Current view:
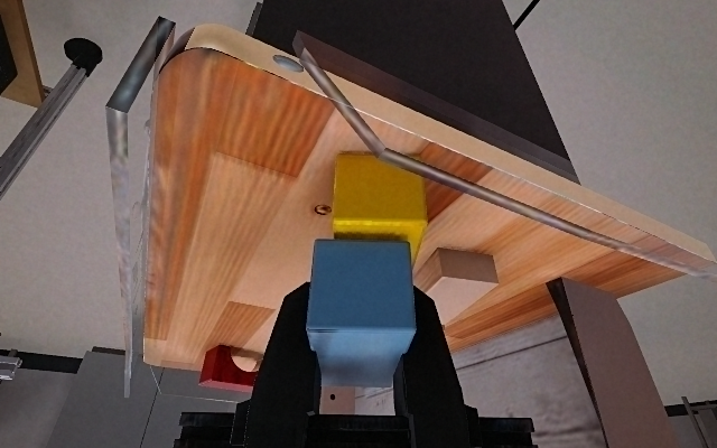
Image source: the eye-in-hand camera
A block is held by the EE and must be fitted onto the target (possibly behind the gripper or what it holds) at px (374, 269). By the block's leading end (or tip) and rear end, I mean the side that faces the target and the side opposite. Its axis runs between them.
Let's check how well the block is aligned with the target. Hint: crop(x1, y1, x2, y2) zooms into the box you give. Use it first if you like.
crop(270, 180, 500, 410)
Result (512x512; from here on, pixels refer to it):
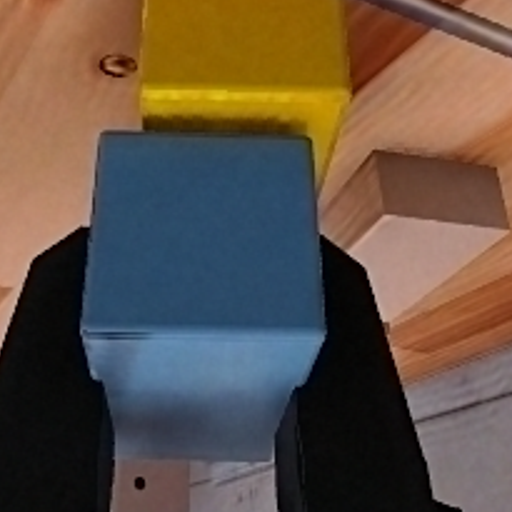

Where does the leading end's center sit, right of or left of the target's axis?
Left

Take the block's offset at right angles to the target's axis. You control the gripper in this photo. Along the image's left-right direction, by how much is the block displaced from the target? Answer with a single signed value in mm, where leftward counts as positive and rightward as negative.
+5.6 mm

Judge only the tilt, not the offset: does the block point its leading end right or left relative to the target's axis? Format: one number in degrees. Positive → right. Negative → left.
0

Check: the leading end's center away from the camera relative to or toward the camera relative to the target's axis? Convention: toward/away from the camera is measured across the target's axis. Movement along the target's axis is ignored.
Away

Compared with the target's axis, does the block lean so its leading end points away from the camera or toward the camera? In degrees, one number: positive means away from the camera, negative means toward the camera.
3
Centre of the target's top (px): [233, 197]
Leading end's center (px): [199, 232]
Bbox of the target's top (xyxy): [135, 91, 356, 270]
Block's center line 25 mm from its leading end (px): [197, 387]
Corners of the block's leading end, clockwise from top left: [98, 126], [313, 131], [268, 306], [119, 303]
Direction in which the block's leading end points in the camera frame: [0.01, -0.80, 0.60]
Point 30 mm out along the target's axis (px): [235, 388]
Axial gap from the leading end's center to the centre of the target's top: 3.8 mm
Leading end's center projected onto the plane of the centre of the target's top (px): [199, 211]
